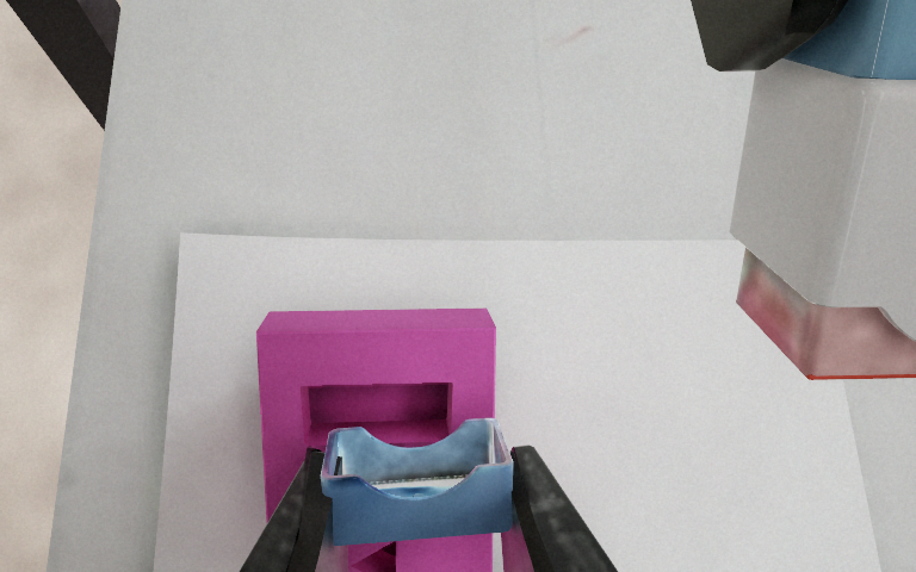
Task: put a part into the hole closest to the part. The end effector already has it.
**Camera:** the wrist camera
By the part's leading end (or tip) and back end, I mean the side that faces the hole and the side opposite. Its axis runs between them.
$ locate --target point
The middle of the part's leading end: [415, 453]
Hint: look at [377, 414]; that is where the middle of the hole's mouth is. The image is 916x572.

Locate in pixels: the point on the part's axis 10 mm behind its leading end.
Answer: [418, 486]
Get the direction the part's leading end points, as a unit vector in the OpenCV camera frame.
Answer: [-0.09, -0.21, 0.97]
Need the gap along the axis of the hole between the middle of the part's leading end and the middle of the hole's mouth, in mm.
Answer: 16.9 mm
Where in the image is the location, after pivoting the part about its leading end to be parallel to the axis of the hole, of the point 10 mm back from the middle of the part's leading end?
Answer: [417, 486]
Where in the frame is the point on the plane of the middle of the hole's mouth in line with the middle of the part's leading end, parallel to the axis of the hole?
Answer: [412, 408]
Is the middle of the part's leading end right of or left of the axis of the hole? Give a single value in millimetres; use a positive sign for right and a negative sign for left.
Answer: +5.7
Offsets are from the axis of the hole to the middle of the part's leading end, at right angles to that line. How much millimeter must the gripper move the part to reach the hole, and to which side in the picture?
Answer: 5.7 mm to the left
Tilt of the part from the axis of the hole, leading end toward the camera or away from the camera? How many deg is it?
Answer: Away, 1°
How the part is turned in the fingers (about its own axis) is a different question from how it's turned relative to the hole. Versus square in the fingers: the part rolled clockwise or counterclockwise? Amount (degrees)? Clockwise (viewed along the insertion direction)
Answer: Counterclockwise, 1°
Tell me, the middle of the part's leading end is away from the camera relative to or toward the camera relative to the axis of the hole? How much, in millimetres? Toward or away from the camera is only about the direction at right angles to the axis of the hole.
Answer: Toward, 0.8 mm
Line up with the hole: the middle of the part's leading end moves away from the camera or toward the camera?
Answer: Away
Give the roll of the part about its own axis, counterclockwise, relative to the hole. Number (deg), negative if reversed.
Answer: +2
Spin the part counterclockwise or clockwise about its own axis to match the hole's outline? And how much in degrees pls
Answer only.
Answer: Clockwise, 2°
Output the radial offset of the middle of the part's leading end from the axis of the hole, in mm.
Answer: 5.7 mm
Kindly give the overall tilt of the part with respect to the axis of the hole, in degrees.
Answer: 1°
